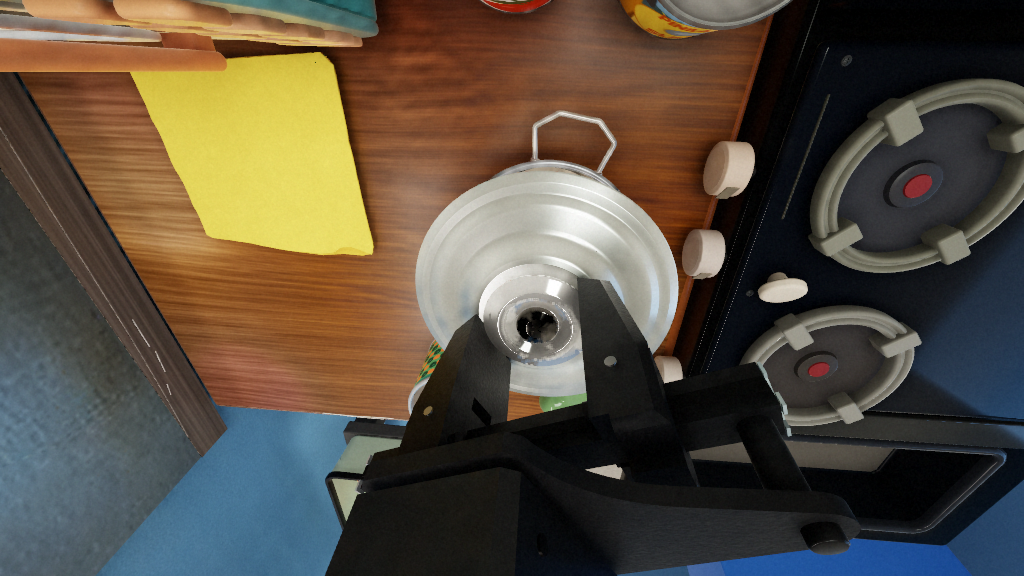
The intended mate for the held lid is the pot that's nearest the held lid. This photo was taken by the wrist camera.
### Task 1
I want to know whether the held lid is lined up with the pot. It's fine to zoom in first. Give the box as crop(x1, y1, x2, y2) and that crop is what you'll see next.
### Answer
crop(220, 0, 760, 540)
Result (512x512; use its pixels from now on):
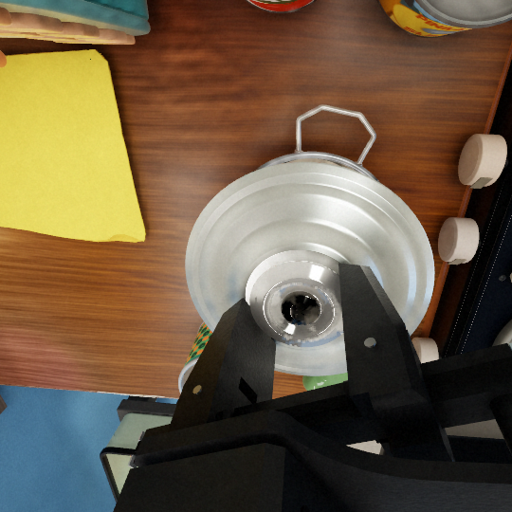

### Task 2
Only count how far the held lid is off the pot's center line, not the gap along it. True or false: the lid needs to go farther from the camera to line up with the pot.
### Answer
True

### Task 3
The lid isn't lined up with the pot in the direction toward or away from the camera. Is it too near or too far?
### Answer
Too near

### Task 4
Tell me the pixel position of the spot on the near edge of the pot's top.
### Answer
[308, 151]

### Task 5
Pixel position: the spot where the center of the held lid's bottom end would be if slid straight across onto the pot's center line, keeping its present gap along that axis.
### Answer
[308, 316]

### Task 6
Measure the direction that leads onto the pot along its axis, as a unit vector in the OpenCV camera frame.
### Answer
[0.08, -0.50, 0.86]

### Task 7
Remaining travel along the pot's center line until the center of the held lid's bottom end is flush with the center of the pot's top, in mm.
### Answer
68.6 mm

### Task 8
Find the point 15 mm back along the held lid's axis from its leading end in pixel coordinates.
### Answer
[300, 308]

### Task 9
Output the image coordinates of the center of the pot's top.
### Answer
[308, 242]

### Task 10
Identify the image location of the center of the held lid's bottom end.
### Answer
[304, 285]

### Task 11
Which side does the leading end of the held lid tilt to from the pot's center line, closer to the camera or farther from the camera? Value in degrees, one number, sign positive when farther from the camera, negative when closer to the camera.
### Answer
0

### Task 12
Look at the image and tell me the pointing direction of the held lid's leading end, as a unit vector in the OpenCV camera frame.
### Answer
[0.14, -0.50, 0.85]

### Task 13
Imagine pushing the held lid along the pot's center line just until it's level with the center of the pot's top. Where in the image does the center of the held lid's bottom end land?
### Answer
[305, 218]

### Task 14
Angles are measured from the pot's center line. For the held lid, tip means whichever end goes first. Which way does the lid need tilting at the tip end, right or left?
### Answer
Left

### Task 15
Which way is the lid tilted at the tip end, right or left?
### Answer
Right

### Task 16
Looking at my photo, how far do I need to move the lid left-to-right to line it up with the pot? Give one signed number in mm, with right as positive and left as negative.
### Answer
+1.7 mm
